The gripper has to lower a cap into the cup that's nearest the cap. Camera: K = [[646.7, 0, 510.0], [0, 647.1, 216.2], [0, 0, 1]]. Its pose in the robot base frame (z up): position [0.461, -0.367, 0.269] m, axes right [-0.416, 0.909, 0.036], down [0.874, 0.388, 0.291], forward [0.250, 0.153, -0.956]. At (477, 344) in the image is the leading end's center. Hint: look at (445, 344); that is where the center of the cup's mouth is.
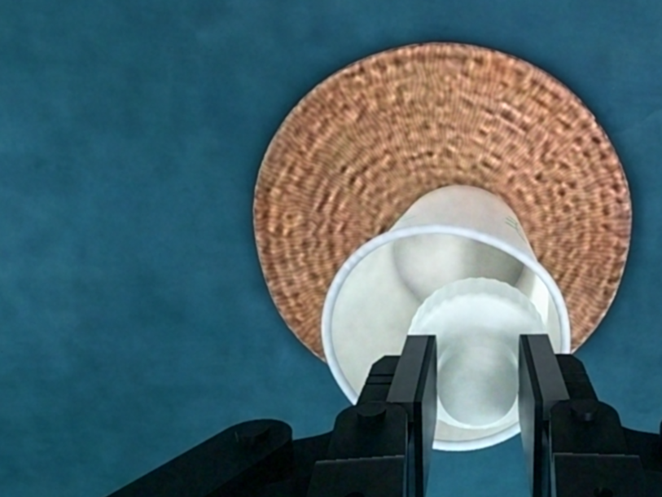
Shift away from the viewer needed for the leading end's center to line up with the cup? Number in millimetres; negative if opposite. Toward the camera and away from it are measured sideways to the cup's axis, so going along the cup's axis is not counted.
5.3
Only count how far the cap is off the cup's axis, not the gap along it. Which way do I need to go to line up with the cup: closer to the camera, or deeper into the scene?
Deeper into the scene.
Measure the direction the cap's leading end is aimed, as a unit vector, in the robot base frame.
[0.11, 0.03, -0.99]
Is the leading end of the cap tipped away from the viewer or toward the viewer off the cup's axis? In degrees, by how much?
Away, 6.5°
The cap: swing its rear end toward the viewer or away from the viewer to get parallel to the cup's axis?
Away
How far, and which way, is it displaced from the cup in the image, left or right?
9.1 mm right
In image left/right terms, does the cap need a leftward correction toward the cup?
Yes
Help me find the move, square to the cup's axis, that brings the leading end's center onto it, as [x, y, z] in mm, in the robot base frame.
[8.0, -6.8, 0.0]
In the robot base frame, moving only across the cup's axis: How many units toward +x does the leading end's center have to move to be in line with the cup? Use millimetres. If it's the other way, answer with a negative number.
8.0
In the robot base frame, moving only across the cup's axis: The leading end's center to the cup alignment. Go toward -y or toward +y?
-y
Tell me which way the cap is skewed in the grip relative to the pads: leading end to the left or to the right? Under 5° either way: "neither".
neither
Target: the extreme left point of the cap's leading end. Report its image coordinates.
(407, 340)
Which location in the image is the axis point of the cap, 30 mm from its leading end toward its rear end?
(478, 393)
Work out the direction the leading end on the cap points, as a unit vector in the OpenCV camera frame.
[-0.05, -0.18, 0.98]
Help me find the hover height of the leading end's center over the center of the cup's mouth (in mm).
8.5 mm
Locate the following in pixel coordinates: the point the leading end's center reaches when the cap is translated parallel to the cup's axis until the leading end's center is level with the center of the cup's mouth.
(478, 330)
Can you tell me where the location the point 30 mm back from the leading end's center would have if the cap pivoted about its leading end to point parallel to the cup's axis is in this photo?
(476, 406)
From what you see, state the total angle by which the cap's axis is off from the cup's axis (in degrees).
6.5°
